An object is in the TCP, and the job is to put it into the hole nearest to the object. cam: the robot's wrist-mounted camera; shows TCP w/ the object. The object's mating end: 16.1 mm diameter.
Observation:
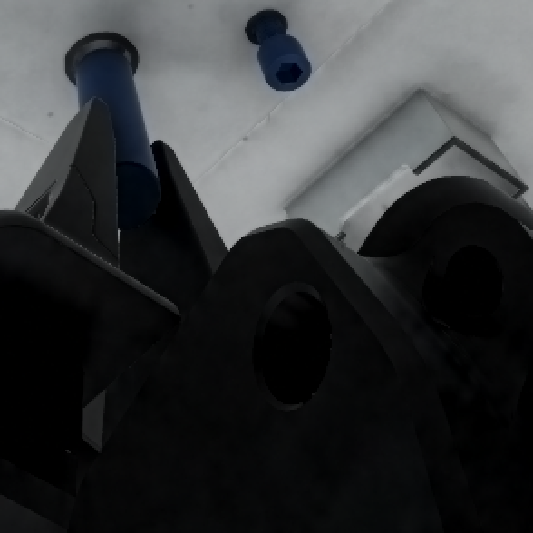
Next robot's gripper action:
Swing the object's rear end 13° away from the viewer, pivoting on its leading end. Then slide it straight in.
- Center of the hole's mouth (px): (101, 63)
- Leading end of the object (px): (103, 73)
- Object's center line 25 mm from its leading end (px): (112, 126)
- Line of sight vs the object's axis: 30°
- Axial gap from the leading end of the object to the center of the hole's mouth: 4 mm
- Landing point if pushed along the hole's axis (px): (102, 63)
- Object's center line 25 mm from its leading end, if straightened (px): (112, 145)
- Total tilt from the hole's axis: 13°
